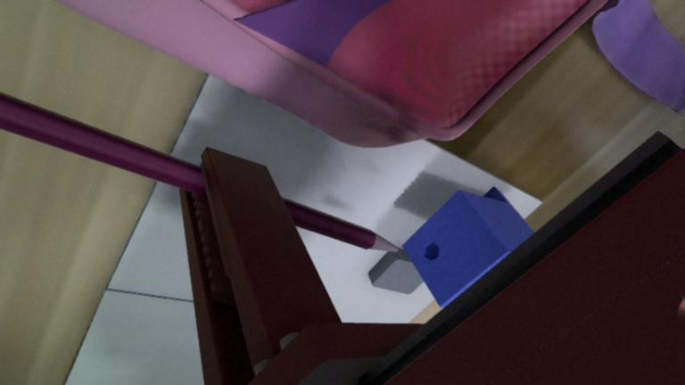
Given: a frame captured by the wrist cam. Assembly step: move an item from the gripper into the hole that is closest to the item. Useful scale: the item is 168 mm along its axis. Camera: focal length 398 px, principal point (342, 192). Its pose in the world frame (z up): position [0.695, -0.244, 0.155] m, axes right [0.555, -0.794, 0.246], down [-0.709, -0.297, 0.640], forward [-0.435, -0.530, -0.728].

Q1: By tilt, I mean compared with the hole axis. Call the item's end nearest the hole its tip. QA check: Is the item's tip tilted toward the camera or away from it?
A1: The tip is tilted 5.2° toward the camera.

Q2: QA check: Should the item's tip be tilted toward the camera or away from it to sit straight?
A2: The tip should be tilted 5.2° away from the camera.

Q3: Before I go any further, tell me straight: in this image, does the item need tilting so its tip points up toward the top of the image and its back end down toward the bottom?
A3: Yes

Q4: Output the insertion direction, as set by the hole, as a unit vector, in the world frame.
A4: [0.00, -0.97, -0.23]

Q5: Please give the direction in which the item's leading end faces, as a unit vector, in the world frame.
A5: [-0.06, -1.00, -0.03]

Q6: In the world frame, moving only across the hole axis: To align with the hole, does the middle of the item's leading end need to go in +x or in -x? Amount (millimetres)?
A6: +x, 0.8 mm
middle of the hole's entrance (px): (430, 250)
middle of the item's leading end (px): (403, 251)
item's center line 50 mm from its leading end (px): (313, 220)
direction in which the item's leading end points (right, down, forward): [0.75, 0.32, 0.58]
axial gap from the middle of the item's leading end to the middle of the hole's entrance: 22.0 mm
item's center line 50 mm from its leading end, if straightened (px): (317, 246)
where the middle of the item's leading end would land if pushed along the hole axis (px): (430, 253)
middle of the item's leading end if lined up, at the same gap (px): (403, 248)
